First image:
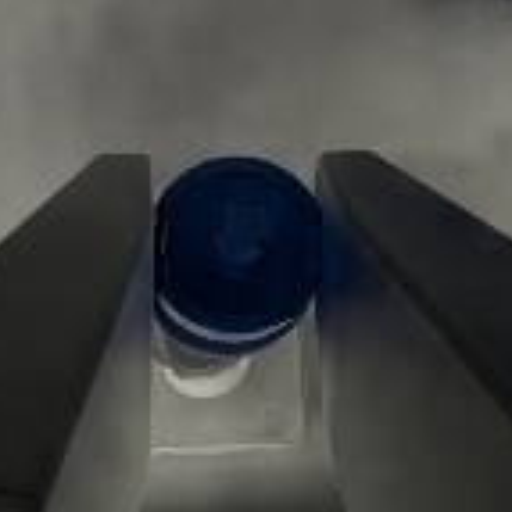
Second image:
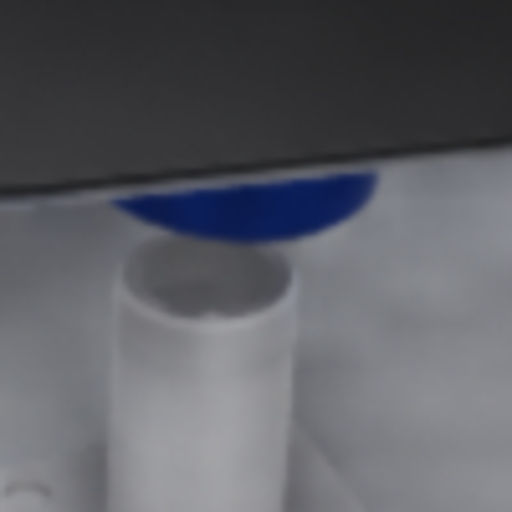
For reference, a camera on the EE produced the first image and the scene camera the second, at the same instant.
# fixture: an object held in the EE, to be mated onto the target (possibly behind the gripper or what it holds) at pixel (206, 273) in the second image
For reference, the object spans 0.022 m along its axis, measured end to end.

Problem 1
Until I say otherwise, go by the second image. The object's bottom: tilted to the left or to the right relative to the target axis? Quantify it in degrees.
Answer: 5° left
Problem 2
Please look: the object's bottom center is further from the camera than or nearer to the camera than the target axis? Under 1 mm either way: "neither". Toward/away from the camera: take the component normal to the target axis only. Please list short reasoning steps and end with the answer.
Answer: Bottom at (223, 164), target at (206, 273)
Gap along the axis ≈ 2.8 mm
Pushed straight on, it lands at (220, 216)
Its miss has a component of 57.2 px further from the camera
Scale that way ≈ 11.6 px/mm
Offset = 57.2 / 11.6 = 4.9 mm
Answer: further
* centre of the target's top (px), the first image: (198, 331)
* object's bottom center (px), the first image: (225, 273)
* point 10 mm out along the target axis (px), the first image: (193, 312)
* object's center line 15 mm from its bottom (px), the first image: (238, 242)
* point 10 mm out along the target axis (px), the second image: (216, 79)
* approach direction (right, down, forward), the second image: [0.03, 0.79, 0.62]
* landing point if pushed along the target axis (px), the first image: (226, 279)
